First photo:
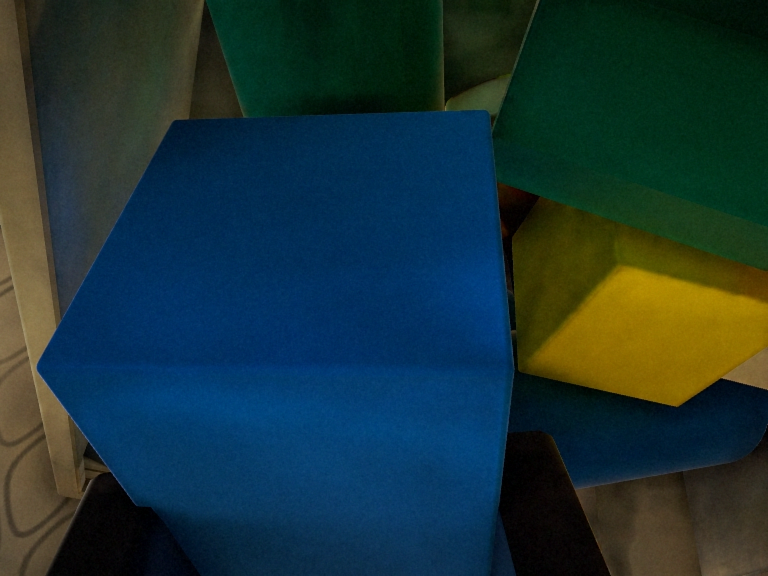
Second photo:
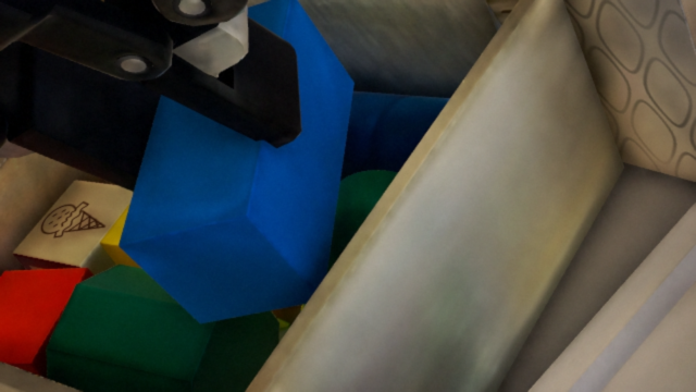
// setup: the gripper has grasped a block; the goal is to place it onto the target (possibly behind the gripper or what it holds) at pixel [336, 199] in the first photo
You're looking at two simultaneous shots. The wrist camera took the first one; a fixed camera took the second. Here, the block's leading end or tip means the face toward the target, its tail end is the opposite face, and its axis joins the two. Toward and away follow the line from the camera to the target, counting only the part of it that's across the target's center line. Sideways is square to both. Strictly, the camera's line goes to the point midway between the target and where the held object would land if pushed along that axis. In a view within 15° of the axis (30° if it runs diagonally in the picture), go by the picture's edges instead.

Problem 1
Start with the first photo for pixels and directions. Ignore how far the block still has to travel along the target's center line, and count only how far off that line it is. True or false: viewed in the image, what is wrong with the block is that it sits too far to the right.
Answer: True
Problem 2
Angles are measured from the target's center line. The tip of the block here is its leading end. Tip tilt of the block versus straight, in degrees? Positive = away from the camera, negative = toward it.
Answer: +8°
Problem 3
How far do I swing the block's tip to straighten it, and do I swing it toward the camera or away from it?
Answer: 8°, toward the camera
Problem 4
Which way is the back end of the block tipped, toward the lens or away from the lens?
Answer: Toward the lens
